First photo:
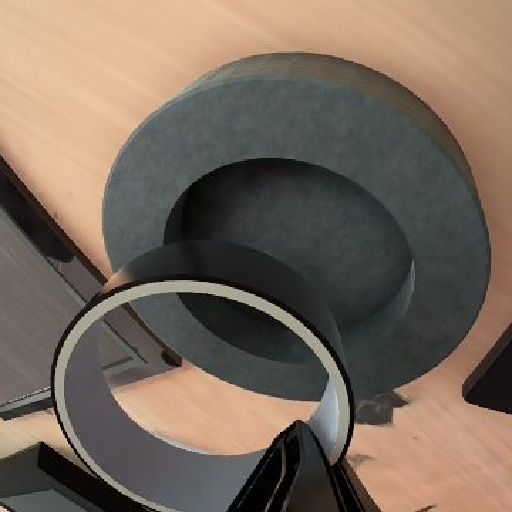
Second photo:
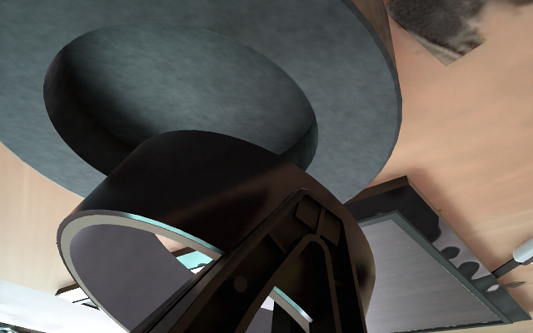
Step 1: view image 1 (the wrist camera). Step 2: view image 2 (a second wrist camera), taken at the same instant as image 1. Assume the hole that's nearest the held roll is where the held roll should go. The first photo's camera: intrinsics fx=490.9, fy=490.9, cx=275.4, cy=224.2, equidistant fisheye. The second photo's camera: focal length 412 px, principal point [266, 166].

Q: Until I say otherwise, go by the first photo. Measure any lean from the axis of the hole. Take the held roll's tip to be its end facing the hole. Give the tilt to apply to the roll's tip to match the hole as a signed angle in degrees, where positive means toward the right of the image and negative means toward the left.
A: +5°

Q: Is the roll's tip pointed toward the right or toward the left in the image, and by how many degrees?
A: Toward the left, 5°

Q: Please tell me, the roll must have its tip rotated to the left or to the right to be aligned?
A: To the right.

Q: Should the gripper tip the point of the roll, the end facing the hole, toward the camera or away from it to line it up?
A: Toward the camera

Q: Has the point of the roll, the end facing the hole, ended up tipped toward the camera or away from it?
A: Away from it

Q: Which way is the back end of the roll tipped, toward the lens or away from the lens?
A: Toward the lens

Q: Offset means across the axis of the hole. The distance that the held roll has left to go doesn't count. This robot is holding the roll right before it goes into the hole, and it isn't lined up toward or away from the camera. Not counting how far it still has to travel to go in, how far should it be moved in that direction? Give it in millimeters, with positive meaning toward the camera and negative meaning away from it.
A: +23.5 mm

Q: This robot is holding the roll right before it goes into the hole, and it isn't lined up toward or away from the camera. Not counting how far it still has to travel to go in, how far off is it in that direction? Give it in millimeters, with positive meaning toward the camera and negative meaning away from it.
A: -23.5 mm

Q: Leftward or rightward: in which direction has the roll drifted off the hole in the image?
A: Leftward
